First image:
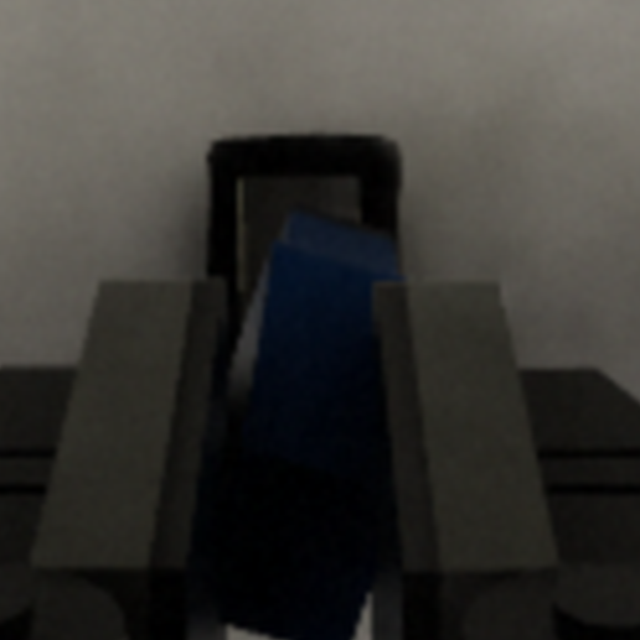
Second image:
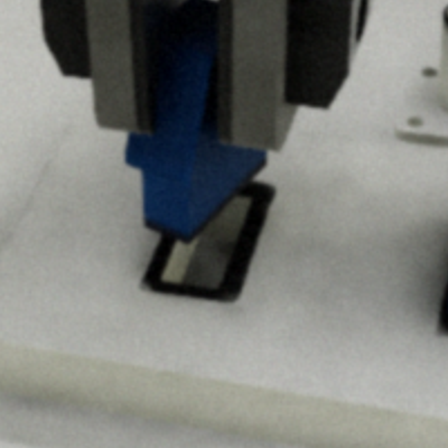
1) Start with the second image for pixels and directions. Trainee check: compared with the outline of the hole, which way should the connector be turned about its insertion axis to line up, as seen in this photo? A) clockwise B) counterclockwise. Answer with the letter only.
B

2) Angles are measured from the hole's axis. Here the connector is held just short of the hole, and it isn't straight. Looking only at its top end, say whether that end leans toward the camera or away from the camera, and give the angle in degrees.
Toward the camera, 1.6°

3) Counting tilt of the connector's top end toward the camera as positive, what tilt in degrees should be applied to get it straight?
-1.6°

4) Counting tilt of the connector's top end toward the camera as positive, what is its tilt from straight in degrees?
1.6°

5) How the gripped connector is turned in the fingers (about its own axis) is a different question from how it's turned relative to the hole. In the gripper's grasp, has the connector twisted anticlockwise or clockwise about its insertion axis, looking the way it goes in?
Clockwise

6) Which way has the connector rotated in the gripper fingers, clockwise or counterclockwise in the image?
Clockwise
